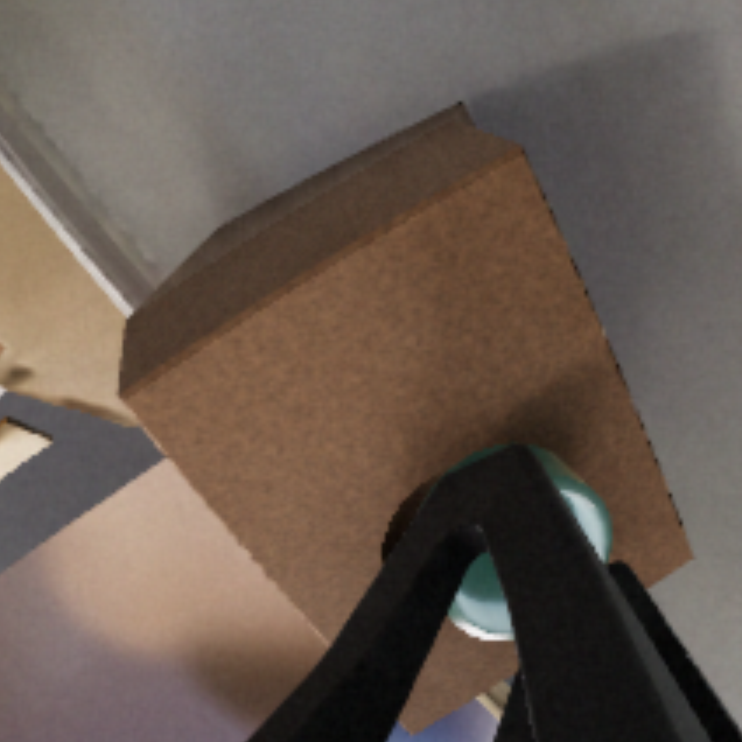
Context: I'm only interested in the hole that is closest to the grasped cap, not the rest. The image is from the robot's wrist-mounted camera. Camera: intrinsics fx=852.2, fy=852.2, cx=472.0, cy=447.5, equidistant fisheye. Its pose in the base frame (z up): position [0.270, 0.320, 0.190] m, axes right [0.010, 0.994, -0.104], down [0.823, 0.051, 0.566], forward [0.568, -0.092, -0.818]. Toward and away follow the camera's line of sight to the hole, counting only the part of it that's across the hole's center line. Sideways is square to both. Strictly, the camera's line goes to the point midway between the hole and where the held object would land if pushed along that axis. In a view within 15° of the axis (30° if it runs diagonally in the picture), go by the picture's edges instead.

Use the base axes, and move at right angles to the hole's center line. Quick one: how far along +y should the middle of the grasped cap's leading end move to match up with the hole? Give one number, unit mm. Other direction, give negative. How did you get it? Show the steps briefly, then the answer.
Move right ≈ -4.7 mm, along [-0.41, 0.81, -0.43]
Move farther from the camera ≈ 2.2 mm, along [0.91, 0.41, -0.10]
y: -4.7 × 0.81 + 2.2 × 0.41 = -2.9 mm
Answer: -2.9

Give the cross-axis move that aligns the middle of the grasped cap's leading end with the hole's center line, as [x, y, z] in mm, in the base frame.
[4.0, -2.9, 1.8]

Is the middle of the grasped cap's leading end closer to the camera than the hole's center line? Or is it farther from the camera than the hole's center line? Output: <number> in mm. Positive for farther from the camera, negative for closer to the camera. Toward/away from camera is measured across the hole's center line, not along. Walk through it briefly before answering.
Leading end at (498, 525), hole at (473, 542)
Gap along the axis ≈ 2.7 mm
Pushed straight in, it lands at (492, 516)
Its miss has a component of 11.0 px closer to the camera
Scale that way ≈ 4.9 px/mm
Offset = 11.0 / 4.9 = 2.2 mm
Answer: -2.2

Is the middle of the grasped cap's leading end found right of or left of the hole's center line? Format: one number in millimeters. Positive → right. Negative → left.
4.7

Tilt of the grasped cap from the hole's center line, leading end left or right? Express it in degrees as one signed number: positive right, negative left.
-4

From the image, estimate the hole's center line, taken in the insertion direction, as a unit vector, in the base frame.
[0.09, -0.43, -0.90]
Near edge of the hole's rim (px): (430, 477)
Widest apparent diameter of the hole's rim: 187 px
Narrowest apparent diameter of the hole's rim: 144 px
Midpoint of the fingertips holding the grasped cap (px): (541, 525)
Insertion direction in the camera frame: [-0.33, -0.46, 0.83]
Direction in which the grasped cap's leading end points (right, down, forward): [-0.38, -0.41, 0.83]
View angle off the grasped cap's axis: 39 degrees
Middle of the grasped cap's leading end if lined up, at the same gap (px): (478, 551)
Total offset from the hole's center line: 5.3 mm
